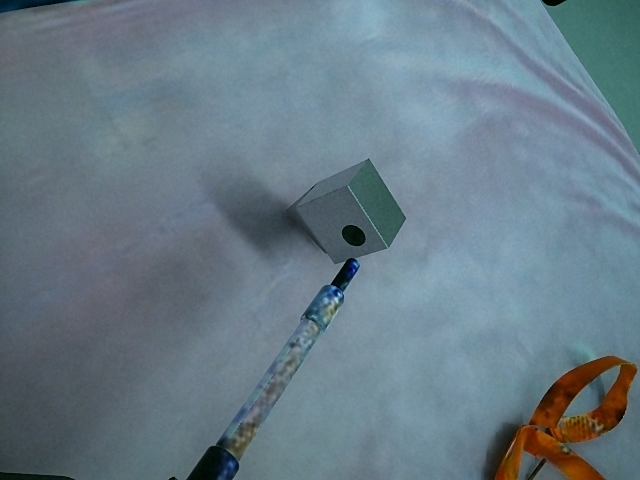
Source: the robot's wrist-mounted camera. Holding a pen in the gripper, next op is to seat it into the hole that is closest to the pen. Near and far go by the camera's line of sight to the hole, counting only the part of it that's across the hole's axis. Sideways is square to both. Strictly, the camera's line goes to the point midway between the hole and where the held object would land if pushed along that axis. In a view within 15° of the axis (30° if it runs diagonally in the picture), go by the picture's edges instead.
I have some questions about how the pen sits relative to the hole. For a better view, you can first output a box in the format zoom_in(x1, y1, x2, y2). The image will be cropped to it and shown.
zoom_in(290, 210, 430, 350)
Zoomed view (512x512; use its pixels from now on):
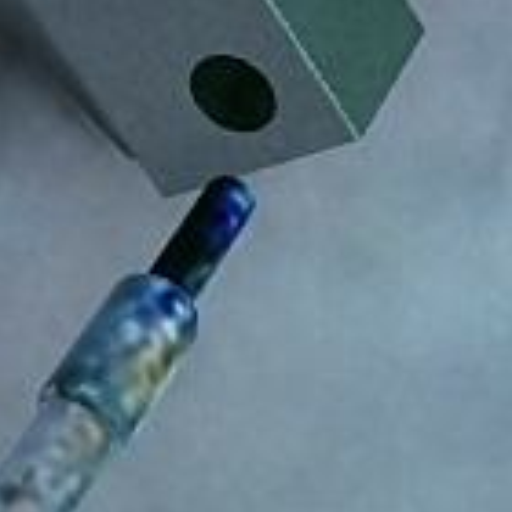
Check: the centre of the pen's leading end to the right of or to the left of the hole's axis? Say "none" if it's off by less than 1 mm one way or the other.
Right
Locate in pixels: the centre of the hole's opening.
(232, 94)
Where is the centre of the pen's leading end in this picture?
(234, 192)
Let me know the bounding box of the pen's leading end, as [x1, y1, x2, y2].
[209, 171, 258, 213]
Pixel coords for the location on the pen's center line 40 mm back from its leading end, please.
(65, 446)
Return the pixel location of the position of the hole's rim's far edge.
(214, 122)
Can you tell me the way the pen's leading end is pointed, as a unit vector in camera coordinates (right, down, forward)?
[0.45, -0.58, 0.68]
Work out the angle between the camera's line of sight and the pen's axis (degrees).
47°
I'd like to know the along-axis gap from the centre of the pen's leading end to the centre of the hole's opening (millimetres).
15 mm
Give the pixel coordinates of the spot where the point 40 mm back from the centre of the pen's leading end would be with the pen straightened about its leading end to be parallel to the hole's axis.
(71, 441)
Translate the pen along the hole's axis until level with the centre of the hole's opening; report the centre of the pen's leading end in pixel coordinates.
(282, 118)
